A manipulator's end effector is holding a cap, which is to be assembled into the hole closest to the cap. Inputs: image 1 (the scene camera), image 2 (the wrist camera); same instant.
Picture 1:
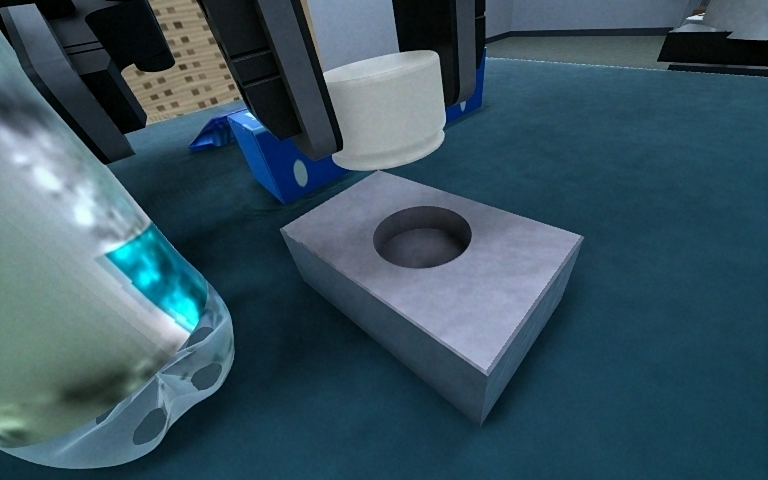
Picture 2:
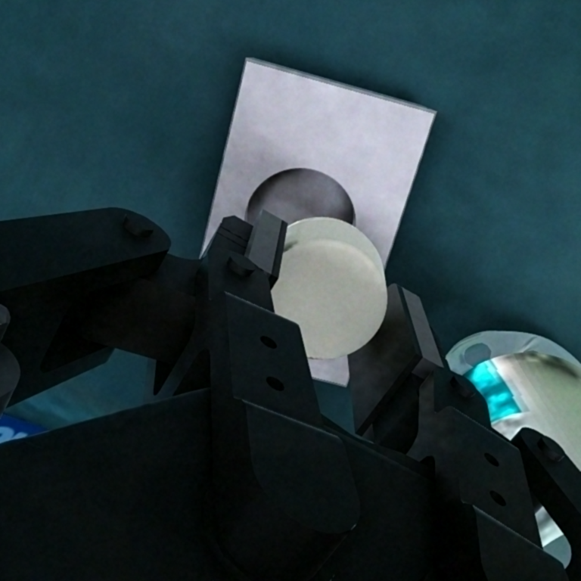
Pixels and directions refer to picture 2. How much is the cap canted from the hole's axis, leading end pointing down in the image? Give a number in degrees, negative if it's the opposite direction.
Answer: -3
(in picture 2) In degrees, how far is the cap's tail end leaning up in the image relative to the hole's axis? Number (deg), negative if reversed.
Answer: -3
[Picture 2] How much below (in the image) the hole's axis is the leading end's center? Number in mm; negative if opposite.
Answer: 5
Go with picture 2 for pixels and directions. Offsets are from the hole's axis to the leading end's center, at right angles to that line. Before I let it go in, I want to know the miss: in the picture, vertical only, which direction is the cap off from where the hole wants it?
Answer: Down
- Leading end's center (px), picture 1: [387, 145]
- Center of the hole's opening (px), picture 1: [420, 233]
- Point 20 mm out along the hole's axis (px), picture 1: [416, 181]
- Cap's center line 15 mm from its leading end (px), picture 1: [375, 83]
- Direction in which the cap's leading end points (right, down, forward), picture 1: [0.19, 0.77, 0.60]
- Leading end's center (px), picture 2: [320, 273]
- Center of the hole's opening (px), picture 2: [300, 224]
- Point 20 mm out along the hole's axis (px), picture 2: [299, 241]
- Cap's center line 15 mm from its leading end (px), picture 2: [321, 296]
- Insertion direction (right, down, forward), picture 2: [0.02, -0.33, 0.95]
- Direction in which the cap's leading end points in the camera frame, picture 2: [0.03, -0.38, 0.93]
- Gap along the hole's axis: 33 mm
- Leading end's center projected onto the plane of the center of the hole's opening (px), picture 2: [317, 240]
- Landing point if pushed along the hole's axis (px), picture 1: [401, 239]
